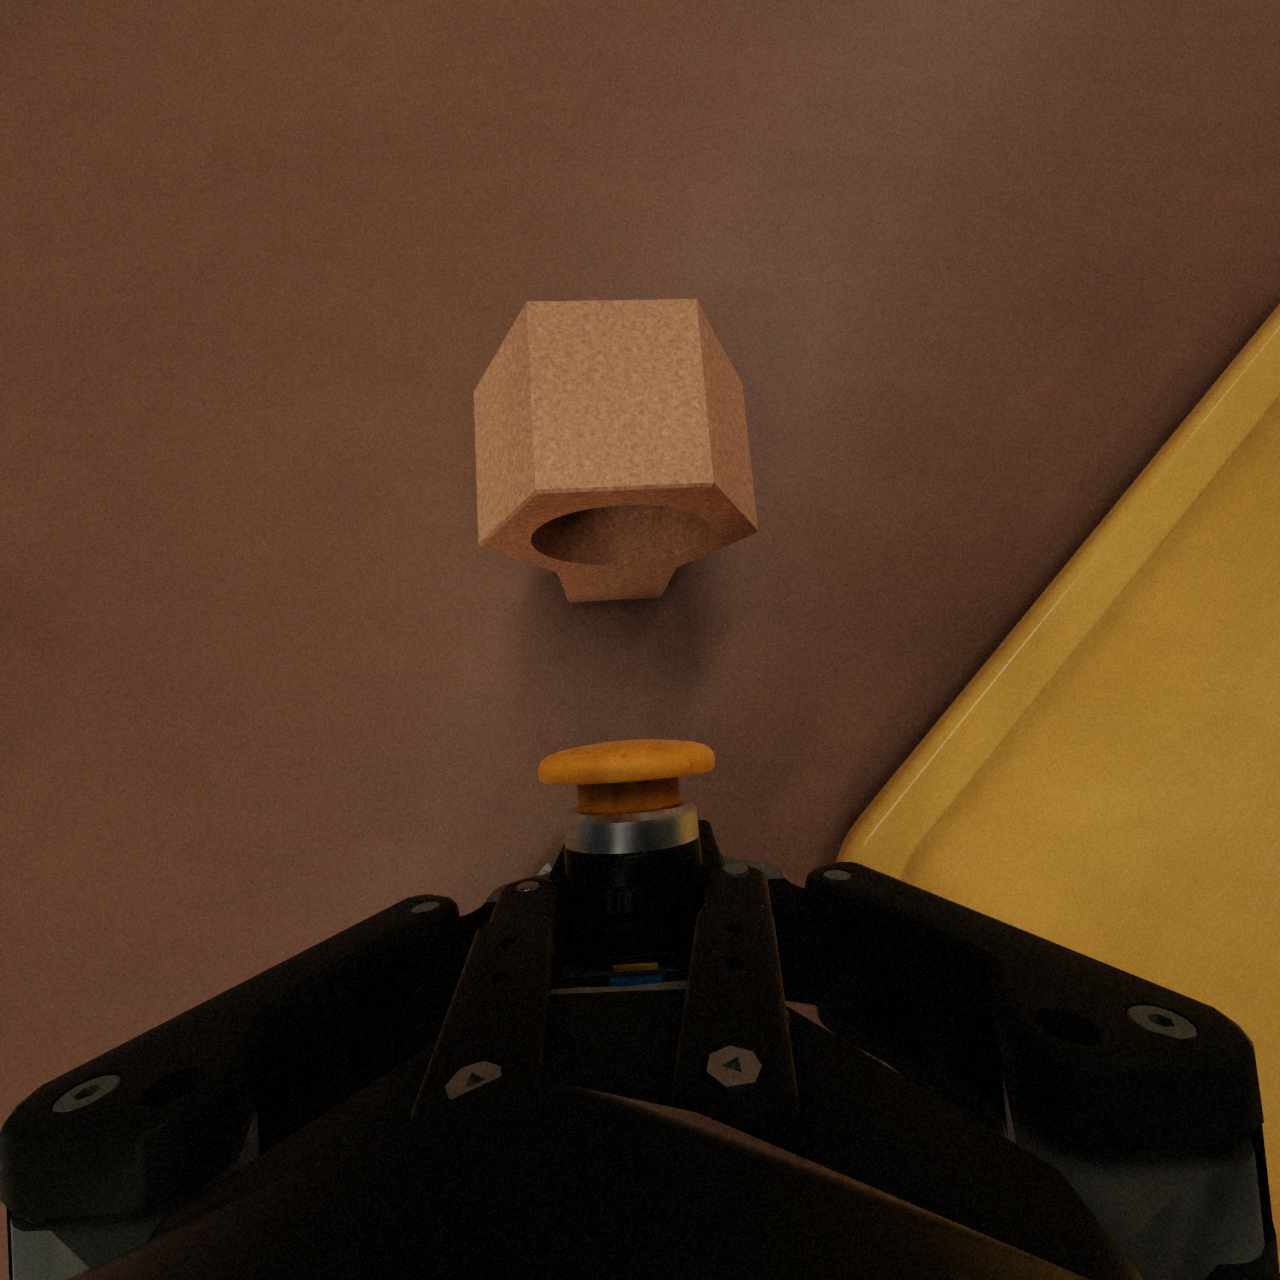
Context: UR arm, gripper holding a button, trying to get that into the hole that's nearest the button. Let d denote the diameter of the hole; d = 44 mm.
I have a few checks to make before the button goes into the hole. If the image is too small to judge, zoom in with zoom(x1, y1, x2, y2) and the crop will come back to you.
zoom(250, 210, 1030, 990)
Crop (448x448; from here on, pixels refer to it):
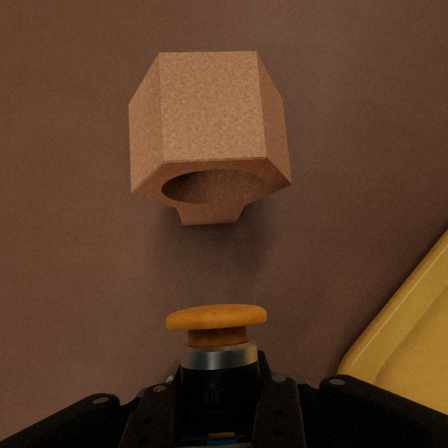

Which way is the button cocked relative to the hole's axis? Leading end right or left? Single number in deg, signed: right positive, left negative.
-0.1

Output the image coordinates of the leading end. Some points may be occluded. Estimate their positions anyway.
(215, 304)

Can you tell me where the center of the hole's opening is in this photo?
(213, 189)

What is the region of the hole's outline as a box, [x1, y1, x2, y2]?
[161, 169, 264, 203]

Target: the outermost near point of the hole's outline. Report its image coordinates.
(212, 169)

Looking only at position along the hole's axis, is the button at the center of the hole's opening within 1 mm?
No

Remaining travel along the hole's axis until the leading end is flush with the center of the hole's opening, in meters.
0.0489 m

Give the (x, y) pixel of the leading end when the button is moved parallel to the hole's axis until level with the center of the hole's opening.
(207, 185)

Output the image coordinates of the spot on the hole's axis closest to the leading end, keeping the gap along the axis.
(221, 303)

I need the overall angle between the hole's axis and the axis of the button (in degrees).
1.3
